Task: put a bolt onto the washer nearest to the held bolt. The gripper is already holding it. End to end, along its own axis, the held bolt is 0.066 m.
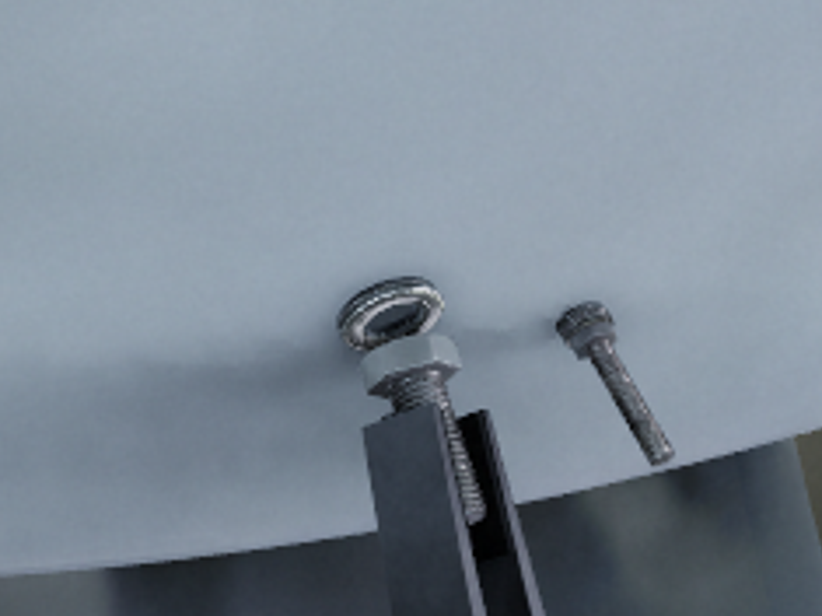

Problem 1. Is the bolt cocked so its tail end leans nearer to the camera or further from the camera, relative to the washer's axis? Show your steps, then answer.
If it were straight, the bolt would be seen about 61° from end-on
It's seen about 70° from end-on
Its tail end leans 70 - 61 = 9° further from the camera, so its leading end points nearer to the camera
Answer: further
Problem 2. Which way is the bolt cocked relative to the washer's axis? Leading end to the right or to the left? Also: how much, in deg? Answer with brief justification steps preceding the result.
Leading end at (404,351)
10 mm back along its center line: (412,376)
If it were straight, that would be at (415,373)
The difference has a component of 3.7 px to the left
At about 2.96 px/mm, that's 3.7 / 2.96 = 1.2 mm
Its tail end leans asin(1.2 / 10) = 7° that way, so its leading end points to the right
Answer: 7° right
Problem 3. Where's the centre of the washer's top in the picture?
(394,321)
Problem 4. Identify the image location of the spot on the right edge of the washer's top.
(444,300)
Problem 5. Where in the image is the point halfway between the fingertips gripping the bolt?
(426,421)
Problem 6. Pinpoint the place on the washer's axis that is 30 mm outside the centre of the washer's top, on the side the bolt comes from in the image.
(427,390)
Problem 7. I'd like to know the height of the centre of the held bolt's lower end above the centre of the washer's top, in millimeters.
3.8
